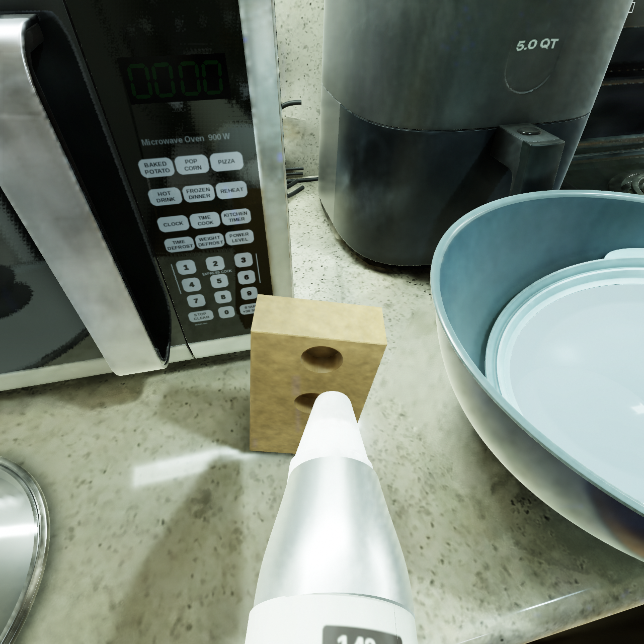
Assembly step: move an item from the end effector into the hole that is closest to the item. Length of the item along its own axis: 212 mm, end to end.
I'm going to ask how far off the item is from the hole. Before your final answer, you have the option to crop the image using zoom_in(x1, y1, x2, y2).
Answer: zoom_in(190, 260, 500, 570)
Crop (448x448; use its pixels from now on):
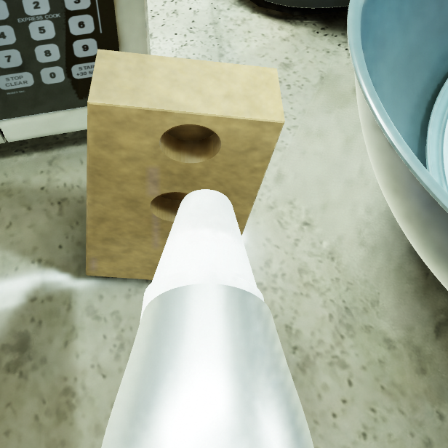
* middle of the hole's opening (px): (190, 144)
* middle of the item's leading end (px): (206, 201)
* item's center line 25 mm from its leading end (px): (205, 262)
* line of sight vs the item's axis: 50°
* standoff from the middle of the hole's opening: 23.3 mm
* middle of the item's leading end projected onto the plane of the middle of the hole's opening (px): (205, 150)
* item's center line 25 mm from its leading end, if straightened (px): (207, 267)
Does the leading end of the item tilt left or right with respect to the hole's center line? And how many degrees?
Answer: 2° right
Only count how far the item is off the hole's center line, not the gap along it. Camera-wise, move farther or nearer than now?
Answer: Nearer
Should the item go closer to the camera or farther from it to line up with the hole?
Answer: Closer
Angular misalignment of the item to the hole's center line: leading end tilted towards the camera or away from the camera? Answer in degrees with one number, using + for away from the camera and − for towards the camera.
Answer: 6
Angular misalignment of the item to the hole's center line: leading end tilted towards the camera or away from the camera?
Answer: away
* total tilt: 6°
